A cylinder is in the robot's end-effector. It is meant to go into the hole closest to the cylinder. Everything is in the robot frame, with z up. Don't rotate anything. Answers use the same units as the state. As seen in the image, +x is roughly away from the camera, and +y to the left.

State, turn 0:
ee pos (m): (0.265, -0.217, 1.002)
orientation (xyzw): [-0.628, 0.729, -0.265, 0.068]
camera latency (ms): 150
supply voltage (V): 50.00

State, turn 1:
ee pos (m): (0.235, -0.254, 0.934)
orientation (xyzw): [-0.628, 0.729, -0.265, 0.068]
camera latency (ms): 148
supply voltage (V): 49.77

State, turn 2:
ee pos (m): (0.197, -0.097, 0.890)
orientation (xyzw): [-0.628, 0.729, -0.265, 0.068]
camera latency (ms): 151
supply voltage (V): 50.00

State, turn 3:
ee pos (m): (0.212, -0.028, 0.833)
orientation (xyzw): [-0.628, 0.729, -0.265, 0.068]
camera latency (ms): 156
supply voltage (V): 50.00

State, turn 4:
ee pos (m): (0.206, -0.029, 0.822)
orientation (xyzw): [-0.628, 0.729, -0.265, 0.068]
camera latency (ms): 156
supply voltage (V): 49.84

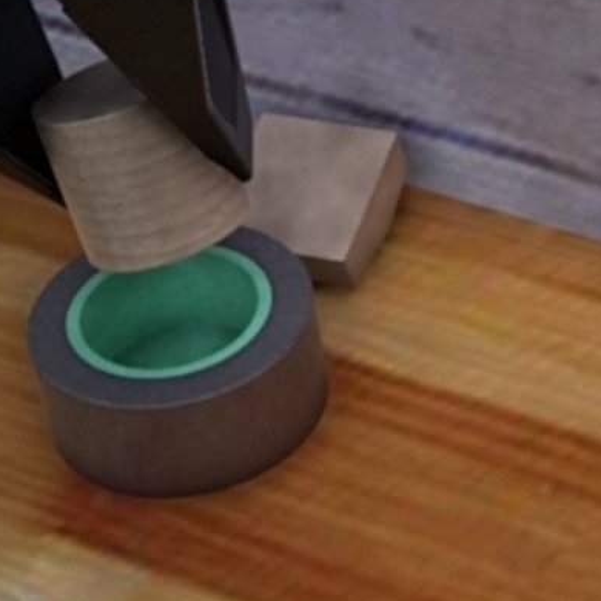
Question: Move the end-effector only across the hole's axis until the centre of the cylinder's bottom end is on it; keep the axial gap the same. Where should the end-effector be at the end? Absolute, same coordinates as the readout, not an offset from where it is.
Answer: (0.206, -0.025, 0.822)
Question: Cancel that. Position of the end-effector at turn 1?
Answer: (0.235, -0.254, 0.934)
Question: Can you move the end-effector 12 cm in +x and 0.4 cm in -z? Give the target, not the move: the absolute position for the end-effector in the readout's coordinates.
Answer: (0.326, -0.029, 0.818)
